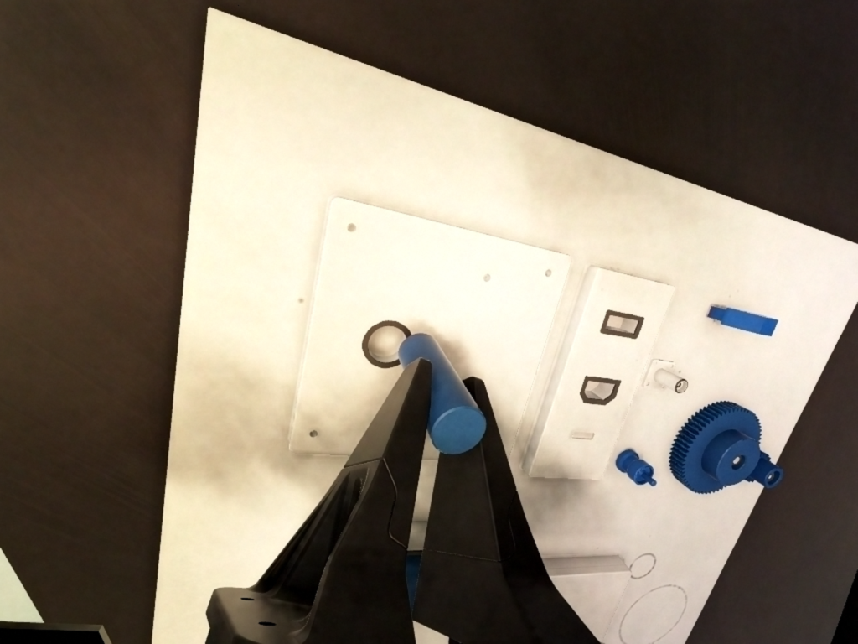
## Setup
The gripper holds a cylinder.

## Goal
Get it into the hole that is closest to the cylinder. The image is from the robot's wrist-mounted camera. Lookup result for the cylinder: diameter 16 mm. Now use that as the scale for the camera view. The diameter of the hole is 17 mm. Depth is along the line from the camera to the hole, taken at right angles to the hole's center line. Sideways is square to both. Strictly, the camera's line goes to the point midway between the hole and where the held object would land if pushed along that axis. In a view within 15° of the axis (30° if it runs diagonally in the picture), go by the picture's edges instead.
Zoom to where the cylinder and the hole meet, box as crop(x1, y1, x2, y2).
crop(300, 230, 510, 440)
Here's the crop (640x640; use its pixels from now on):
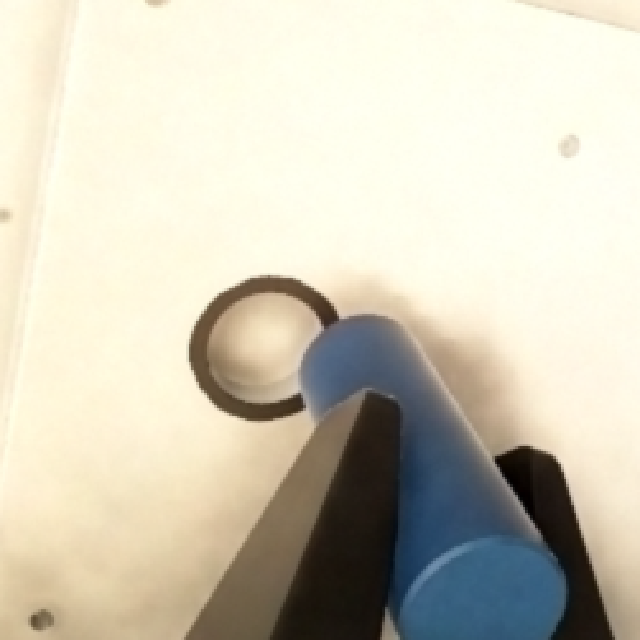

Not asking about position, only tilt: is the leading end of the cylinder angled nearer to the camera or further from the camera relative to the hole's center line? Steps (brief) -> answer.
If it were straight, the cylinder would be seen about 25° from end-on
It's seen about 30° from end-on
Its tail end leans 30 - 25 = 5° further from the camera, so its leading end points nearer to the camera
=> Nearer

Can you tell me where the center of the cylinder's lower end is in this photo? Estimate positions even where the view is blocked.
(360, 370)

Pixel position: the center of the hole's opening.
(267, 350)

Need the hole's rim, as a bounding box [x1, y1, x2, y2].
[207, 293, 326, 406]

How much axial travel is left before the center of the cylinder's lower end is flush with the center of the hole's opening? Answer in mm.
19.9 mm

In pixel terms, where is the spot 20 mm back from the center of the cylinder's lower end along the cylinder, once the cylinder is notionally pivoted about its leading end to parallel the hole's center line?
(401, 434)

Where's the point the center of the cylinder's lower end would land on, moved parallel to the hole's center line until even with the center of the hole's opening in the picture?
(327, 320)

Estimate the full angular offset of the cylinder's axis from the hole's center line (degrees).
6
